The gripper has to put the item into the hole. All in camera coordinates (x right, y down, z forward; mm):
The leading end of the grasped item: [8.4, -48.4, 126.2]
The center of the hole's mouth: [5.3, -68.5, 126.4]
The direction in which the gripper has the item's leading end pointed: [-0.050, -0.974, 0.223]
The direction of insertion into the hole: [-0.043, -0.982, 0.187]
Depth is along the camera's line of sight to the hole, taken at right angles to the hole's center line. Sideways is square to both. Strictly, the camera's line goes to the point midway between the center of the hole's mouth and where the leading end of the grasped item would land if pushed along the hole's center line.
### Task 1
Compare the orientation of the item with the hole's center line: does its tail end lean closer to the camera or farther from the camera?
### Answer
closer
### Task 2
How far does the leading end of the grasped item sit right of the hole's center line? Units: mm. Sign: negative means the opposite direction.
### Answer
1.8
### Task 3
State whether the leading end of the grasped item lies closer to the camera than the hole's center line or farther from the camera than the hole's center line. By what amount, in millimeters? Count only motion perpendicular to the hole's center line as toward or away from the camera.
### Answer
farther, 3.8 mm
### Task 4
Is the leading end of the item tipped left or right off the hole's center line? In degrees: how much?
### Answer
left, 1°
